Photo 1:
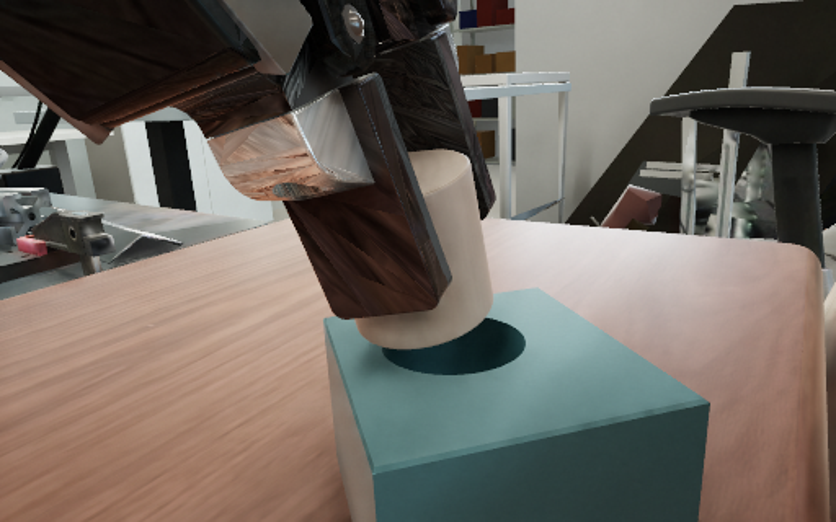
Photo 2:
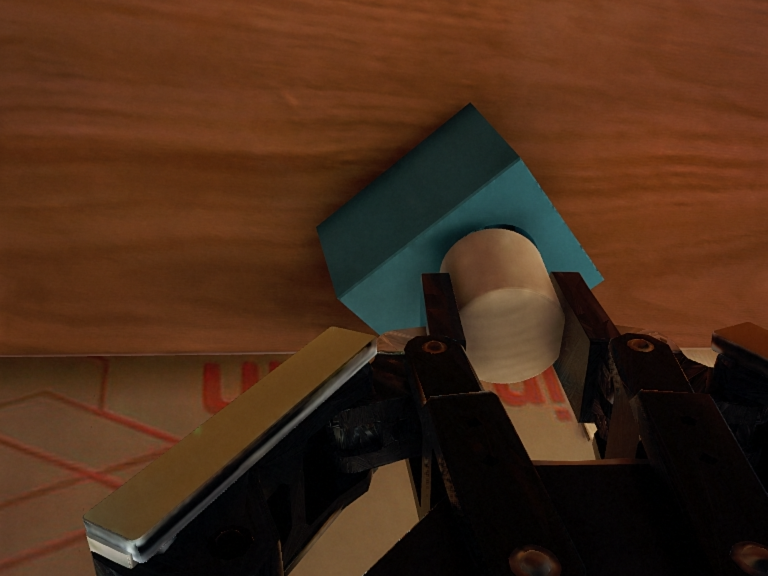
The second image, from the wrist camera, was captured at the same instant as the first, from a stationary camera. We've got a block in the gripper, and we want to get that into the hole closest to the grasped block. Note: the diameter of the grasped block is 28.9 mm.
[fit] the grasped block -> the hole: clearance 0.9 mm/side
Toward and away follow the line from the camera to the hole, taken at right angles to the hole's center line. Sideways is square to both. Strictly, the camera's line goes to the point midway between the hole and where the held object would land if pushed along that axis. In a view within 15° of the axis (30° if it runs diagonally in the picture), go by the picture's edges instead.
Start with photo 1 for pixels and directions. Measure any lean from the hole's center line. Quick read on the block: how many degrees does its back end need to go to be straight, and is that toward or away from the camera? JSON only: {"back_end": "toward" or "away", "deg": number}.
{"back_end": "away", "deg": 11}
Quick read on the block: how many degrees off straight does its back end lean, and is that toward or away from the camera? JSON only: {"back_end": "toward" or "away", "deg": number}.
{"back_end": "toward", "deg": 11}
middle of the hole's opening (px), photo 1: [452, 341]
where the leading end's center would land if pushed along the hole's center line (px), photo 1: [426, 345]
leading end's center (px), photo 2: [491, 273]
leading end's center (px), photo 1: [424, 308]
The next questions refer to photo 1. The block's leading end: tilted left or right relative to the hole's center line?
right
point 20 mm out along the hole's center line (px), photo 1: [449, 251]
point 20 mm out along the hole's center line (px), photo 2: [516, 311]
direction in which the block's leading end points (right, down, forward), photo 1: [0.21, 0.87, 0.45]
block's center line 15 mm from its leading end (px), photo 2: [499, 304]
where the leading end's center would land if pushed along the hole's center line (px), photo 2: [480, 257]
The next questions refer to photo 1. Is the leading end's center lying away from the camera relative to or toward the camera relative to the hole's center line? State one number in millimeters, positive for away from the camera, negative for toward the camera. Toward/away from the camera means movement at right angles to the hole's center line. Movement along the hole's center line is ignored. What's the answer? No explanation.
-1.3
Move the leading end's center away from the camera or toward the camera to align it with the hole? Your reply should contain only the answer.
away
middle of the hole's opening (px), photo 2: [489, 269]
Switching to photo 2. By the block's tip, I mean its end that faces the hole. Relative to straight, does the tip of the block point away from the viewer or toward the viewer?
away
